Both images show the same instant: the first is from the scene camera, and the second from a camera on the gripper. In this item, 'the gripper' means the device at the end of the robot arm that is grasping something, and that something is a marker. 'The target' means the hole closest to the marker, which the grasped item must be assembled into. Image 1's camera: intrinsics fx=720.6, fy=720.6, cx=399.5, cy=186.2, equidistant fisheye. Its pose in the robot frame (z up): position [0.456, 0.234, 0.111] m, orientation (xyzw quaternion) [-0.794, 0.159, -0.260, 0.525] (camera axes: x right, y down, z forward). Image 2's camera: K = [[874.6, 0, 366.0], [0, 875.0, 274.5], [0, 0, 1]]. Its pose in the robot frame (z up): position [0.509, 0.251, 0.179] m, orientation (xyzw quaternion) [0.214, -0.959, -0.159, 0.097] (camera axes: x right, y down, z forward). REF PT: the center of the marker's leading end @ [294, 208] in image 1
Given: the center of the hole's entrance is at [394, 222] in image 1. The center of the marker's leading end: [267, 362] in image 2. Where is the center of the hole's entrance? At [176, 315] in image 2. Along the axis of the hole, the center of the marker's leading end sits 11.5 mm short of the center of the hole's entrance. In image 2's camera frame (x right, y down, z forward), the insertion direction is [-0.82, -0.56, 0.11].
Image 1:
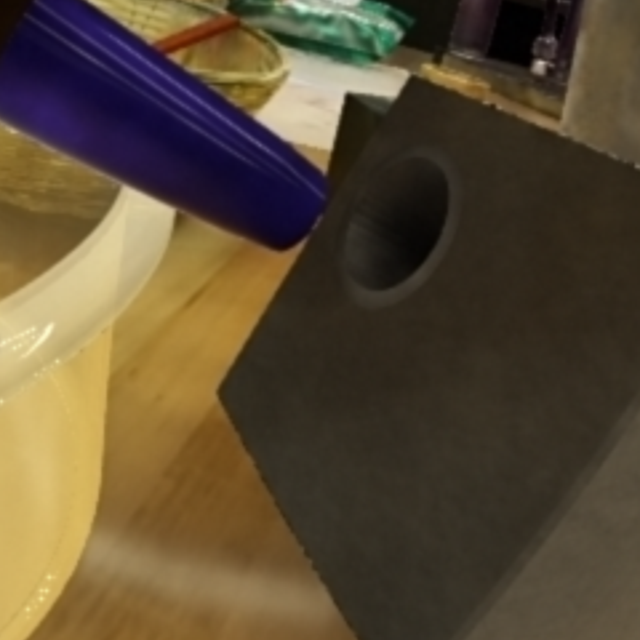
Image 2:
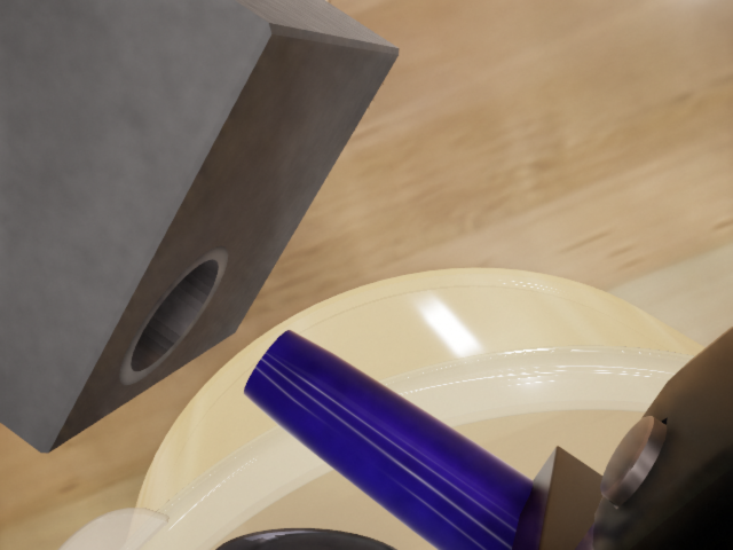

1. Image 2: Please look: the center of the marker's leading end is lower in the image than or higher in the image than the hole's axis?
Higher

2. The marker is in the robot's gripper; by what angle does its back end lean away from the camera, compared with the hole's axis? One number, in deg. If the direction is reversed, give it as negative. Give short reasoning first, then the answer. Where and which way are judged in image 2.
If it were straight, the marker would be seen about 82° from end-on
It's seen about 79° from end-on
Its back end leans 82 - 79 = 3° towards the camera, so its leading end points away from the camera
Answer: -3

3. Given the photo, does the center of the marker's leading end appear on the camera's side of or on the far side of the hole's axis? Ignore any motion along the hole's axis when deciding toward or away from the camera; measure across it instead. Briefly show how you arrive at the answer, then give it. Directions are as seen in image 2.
Image 2: leading end at [267, 362], hole at [176, 315]
Image 1: leading end at [294, 208], hole at [394, 222]
Let g be the gap along the axis, d the offset away from image 2's camera, and s the offset downward in image 2
s ≈ -1.7 mm
In image 2 it looks 11.9 mm out along the axis: 0.97 g + 0.26 d = 11.9
In image 1 it looks 3.6 mm across the axis (down is positive): 0.84 d - 0.54 s = 3.6
Solving: g = 11.4 mm, d = 3.2 mm
Answer: Far side
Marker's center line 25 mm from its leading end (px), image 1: [78, 82]
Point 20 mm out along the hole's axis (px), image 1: [244, 139]
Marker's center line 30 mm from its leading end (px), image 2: [479, 511]
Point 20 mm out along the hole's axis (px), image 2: [315, 414]
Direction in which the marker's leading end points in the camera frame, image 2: [-0.82, -0.55, 0.15]
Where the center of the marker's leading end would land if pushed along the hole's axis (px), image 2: [190, 307]
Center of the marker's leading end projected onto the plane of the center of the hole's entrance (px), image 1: [376, 250]
